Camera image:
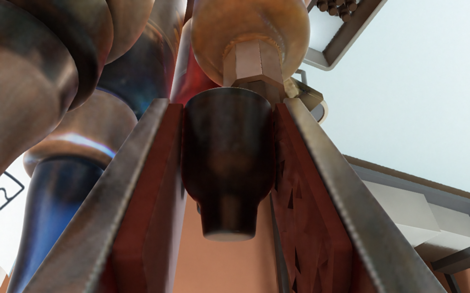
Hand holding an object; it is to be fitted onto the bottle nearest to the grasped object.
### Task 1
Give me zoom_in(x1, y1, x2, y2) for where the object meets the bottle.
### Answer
zoom_in(110, 10, 380, 280)
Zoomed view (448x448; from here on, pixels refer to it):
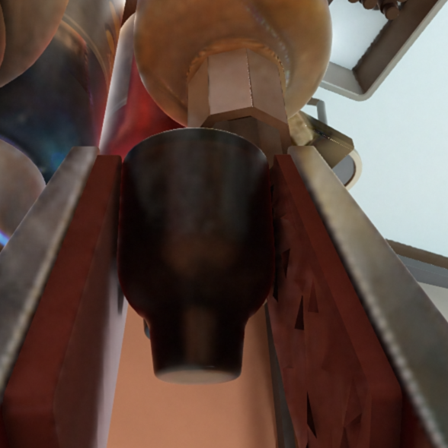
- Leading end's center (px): [195, 170]
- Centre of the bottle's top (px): [240, 150]
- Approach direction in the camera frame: [-0.01, -0.75, 0.66]
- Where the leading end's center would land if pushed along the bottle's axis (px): [195, 147]

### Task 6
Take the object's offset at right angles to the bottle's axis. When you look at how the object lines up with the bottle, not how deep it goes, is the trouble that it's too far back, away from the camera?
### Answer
No

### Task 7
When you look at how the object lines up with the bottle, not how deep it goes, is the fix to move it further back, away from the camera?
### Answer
Yes

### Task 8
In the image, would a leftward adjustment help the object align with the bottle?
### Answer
No

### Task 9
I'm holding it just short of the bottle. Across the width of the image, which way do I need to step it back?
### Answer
To the right.

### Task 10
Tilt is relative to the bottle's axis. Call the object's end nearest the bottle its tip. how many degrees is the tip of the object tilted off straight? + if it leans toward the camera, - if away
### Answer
+14°

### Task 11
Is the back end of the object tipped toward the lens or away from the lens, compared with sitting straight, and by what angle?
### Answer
Away from the lens, 14°
